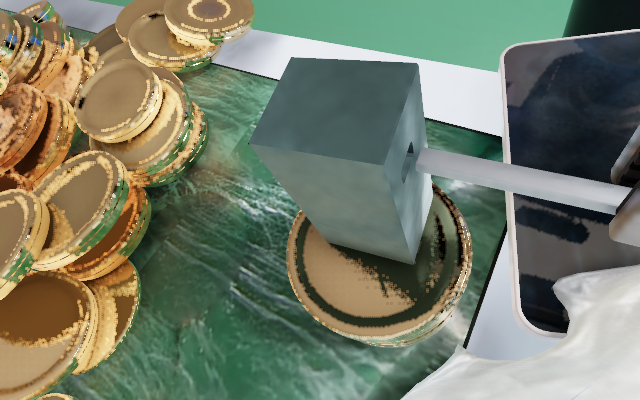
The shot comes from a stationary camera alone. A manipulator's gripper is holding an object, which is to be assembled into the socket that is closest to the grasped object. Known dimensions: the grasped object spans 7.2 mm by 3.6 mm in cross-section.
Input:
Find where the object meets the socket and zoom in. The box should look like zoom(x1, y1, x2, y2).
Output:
zoom(370, 90, 520, 240)
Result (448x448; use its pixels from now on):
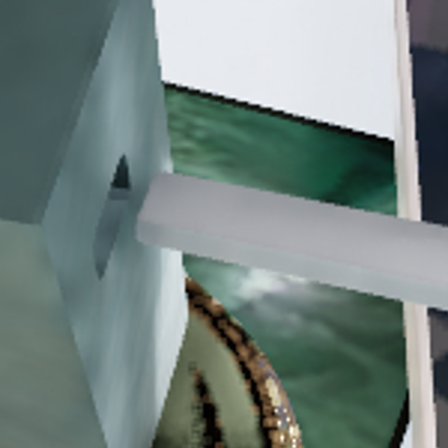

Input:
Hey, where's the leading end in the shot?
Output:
(143, 204)

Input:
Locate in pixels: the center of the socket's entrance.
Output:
(112, 217)

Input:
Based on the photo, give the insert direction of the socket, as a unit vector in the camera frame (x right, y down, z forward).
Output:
[-0.89, -0.19, 0.42]

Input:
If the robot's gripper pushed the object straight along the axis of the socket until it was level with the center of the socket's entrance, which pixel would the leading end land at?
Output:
(125, 202)

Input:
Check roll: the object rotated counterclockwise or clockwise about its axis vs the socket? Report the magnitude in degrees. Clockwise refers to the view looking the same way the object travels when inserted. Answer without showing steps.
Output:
12° clockwise

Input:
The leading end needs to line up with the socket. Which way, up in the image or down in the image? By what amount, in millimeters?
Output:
2 mm down

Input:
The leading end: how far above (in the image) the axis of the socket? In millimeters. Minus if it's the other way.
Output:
2

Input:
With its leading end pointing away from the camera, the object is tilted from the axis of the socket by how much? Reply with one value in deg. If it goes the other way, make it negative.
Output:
-3

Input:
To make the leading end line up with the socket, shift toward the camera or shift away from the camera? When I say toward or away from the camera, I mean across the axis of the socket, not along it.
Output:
Toward

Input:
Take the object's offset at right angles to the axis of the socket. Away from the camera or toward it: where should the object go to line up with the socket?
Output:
Toward it
